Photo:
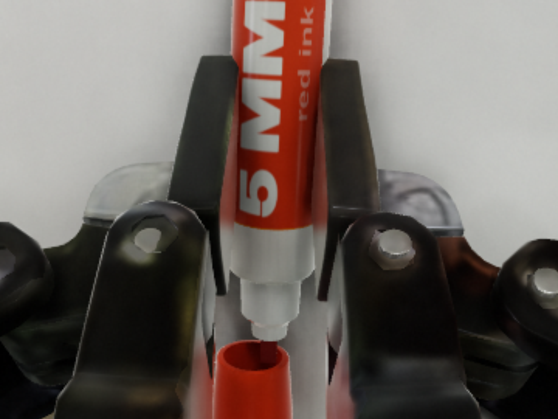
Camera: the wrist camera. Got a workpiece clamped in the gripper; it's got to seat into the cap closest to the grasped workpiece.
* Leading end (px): (268, 358)
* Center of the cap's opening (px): (252, 355)
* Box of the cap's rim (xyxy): [223, 342, 282, 370]
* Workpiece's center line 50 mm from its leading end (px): (277, 113)
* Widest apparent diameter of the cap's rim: 59 px
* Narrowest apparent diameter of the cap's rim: 28 px
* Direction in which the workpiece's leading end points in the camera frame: [-0.05, 0.99, 0.11]
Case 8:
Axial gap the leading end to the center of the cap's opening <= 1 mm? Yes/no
Yes
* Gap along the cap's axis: 0.6 mm
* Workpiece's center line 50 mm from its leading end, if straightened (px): (276, 111)
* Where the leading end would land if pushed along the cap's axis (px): (268, 361)
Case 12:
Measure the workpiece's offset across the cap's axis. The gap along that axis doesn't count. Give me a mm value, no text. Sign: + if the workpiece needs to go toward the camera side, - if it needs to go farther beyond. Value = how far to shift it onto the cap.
-2.1
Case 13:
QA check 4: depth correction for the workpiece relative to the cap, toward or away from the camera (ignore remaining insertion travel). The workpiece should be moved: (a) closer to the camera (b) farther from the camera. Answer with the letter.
b
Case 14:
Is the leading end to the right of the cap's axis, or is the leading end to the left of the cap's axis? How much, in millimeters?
Right, 3.2 mm
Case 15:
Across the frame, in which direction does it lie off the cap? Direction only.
right
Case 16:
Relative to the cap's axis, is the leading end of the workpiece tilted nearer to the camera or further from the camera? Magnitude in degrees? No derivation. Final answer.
Further, 2°
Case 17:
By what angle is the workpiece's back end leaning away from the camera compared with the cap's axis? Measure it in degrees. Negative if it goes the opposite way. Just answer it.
-2
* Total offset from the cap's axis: 3.8 mm
